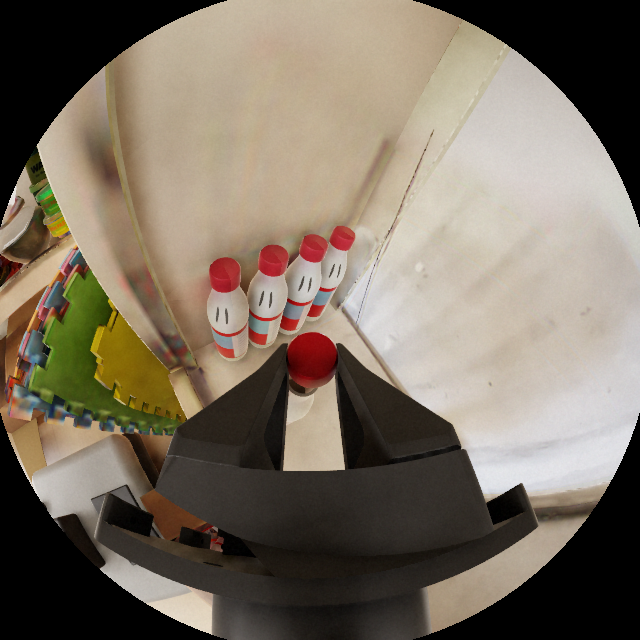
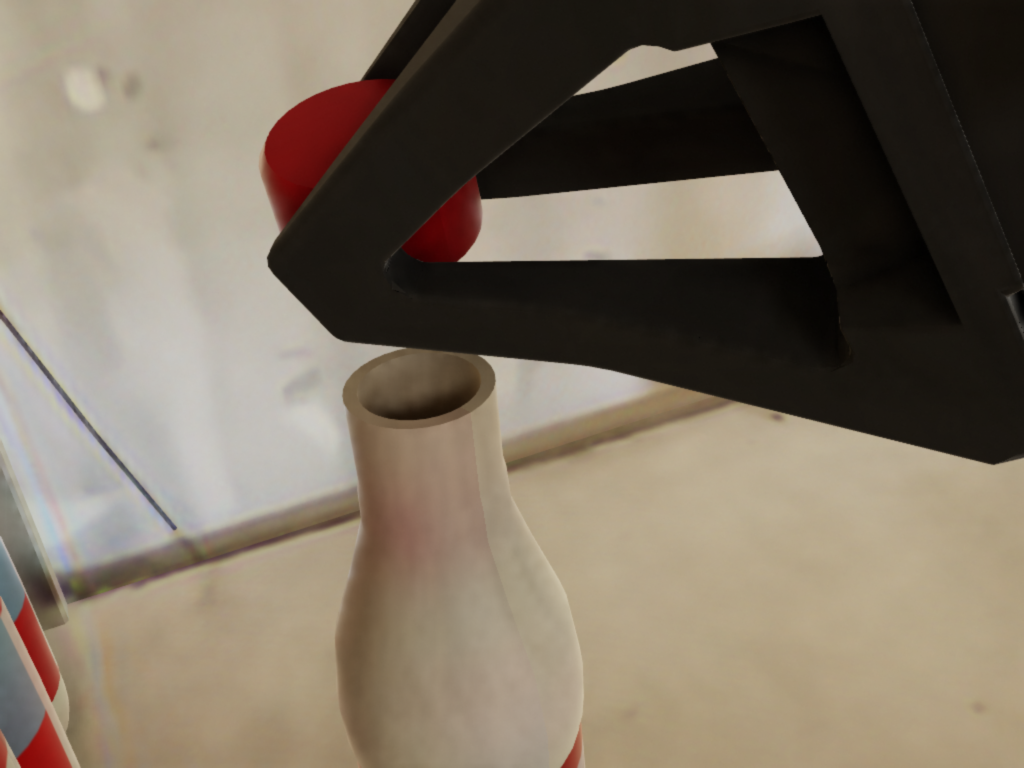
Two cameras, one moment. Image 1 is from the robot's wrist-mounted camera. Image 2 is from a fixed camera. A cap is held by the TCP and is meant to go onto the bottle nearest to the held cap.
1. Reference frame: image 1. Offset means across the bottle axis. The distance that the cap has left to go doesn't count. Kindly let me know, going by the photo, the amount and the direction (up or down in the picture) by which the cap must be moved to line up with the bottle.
Down, 1.5 mm
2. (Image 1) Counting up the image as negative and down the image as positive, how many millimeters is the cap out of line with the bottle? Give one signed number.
-1.5 mm
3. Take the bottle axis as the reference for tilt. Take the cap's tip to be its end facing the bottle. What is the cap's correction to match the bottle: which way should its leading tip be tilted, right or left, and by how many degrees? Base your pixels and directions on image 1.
Left, 15 degrees
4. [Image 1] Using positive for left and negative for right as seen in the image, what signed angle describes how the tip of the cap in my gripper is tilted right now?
-15°
